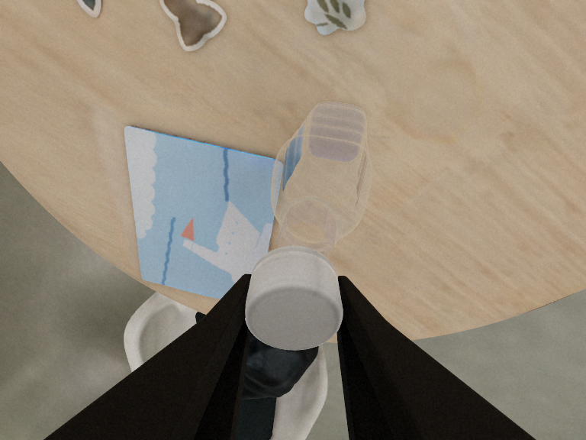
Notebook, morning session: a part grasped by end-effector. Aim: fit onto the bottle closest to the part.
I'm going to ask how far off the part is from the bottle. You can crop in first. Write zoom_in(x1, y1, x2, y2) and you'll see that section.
zoom_in(210, 160, 410, 360)
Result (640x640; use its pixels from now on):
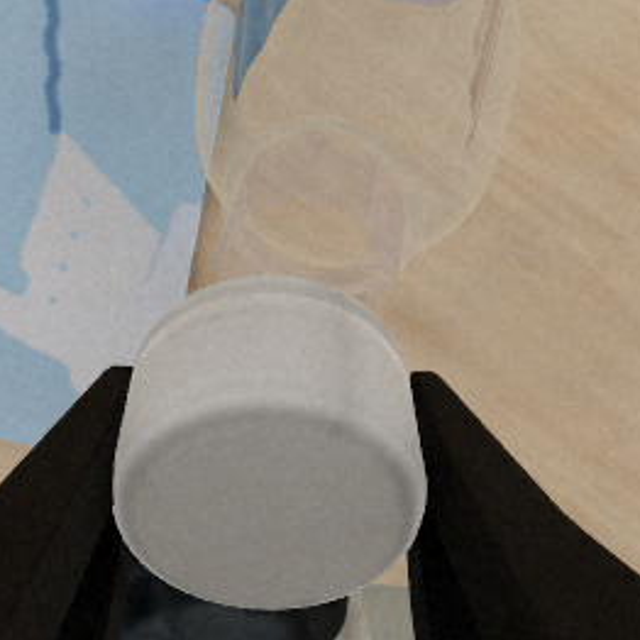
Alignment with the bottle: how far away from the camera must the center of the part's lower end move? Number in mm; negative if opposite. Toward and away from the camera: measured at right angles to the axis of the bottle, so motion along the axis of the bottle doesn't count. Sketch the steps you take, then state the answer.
Leading end at (270, 373), bottle at (302, 269)
Gap along the axis ≈ 24.9 mm
Pushed straight on, it lands at (302, 257)
Its miss has a component of 11.5 px closer to the camera
Scale that way ≈ 5.69 px/mm
Offset = 11.5 / 5.69 = 2.0 mm
=> 2.0
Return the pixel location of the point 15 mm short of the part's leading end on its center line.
(268, 468)
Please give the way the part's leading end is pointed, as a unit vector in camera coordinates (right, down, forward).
[0.02, -0.51, 0.86]
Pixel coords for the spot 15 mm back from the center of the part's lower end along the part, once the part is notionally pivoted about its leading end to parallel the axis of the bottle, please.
(244, 466)
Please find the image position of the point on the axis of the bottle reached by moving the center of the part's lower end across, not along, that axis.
(269, 386)
